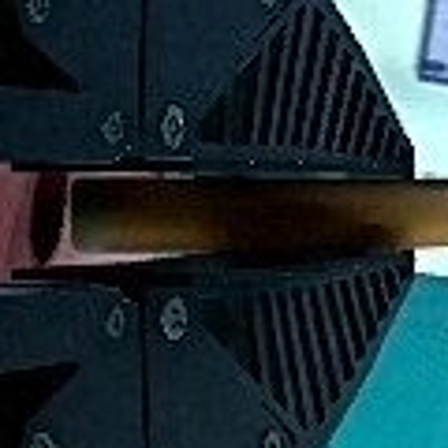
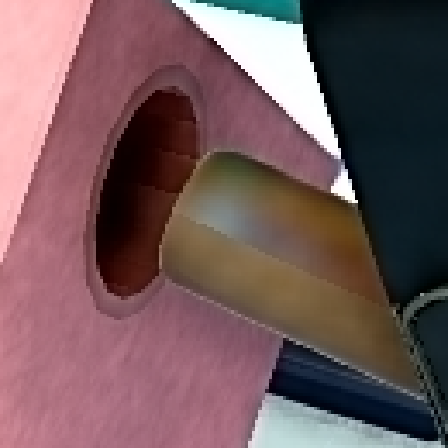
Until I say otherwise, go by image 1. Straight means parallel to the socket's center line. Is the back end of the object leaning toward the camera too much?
No
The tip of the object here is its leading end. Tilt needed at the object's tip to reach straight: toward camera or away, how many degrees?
Away, 13°
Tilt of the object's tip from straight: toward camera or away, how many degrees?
Toward, 13°
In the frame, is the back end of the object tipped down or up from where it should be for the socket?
up
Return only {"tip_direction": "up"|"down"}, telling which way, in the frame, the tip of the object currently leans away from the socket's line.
{"tip_direction": "down"}
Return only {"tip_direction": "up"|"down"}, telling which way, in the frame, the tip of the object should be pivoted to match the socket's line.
{"tip_direction": "up"}
